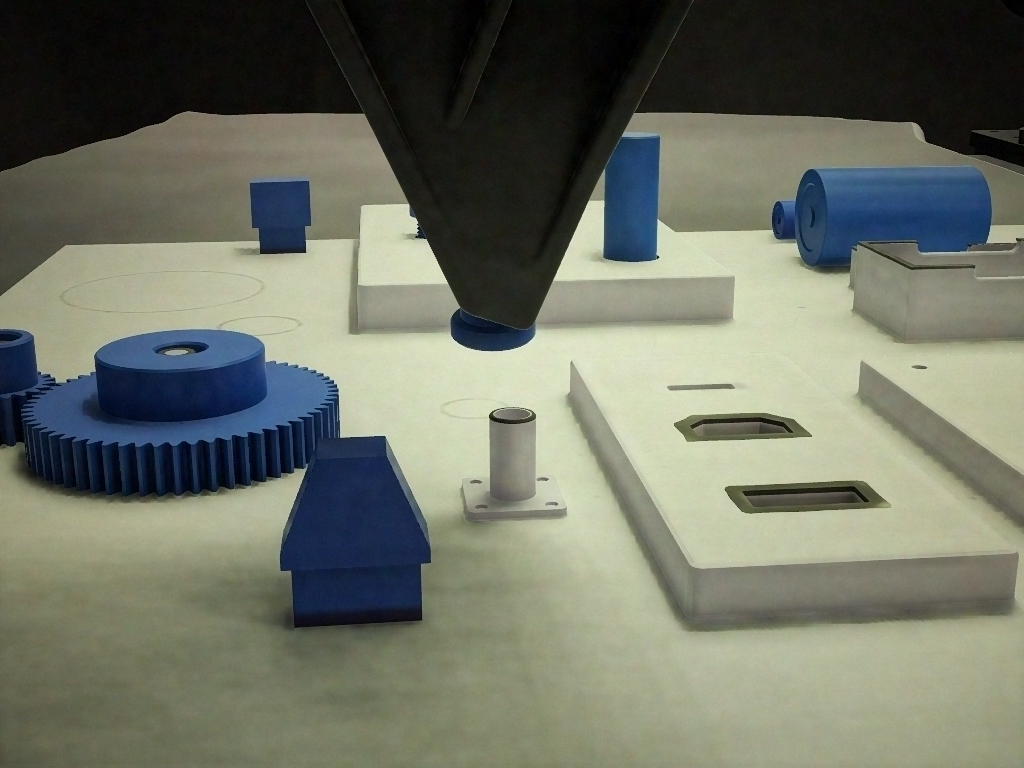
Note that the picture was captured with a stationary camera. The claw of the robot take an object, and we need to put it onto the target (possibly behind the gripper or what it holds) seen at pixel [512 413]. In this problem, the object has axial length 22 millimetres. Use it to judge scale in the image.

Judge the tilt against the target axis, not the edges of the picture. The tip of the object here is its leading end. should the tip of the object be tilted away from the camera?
no
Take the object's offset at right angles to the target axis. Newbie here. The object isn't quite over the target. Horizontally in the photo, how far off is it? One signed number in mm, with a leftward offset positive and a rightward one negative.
+3.3 mm
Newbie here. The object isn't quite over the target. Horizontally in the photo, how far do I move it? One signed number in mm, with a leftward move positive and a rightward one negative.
-3.3 mm
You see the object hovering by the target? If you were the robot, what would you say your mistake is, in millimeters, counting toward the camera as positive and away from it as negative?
+1.9 mm
